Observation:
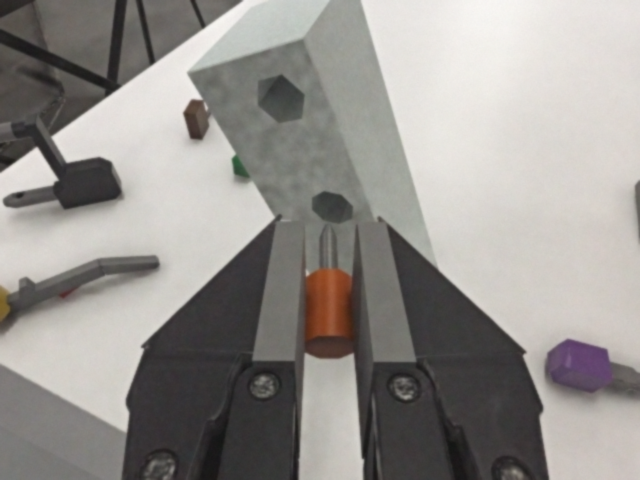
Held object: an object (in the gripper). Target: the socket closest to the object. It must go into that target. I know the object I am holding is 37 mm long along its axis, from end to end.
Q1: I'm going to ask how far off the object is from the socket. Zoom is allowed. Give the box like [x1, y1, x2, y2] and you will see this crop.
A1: [170, 150, 430, 410]
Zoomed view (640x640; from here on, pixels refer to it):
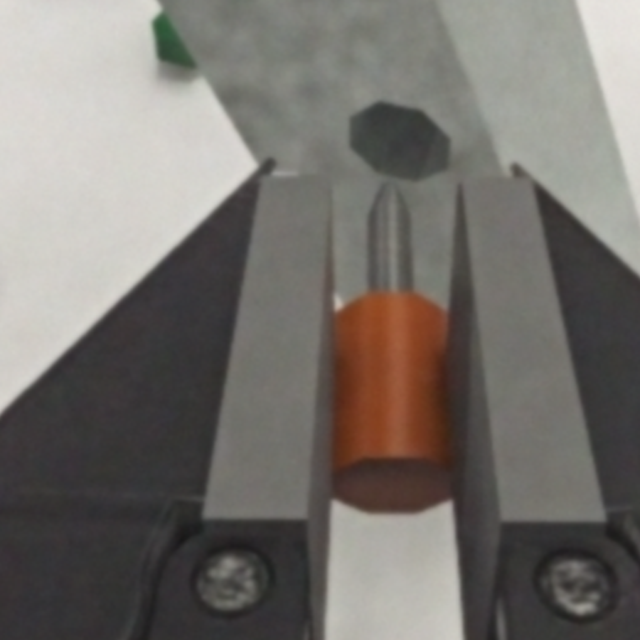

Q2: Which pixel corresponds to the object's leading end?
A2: (388, 185)

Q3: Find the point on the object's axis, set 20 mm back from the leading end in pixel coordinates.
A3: (391, 332)

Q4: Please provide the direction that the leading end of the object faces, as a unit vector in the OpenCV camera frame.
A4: [0.00, -0.77, 0.64]

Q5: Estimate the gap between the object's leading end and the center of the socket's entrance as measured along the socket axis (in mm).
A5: 13

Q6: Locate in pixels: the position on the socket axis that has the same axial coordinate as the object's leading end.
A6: (369, 218)

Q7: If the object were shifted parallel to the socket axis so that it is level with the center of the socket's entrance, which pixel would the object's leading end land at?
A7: (418, 108)

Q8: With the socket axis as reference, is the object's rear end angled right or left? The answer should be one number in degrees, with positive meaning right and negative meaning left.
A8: 16

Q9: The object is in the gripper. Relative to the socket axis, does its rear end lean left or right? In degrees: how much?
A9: 16 degrees right

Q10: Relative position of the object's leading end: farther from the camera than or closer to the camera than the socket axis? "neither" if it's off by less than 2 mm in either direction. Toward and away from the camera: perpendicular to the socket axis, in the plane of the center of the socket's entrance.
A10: Closer

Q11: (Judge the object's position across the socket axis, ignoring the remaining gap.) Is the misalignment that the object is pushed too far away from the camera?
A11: No
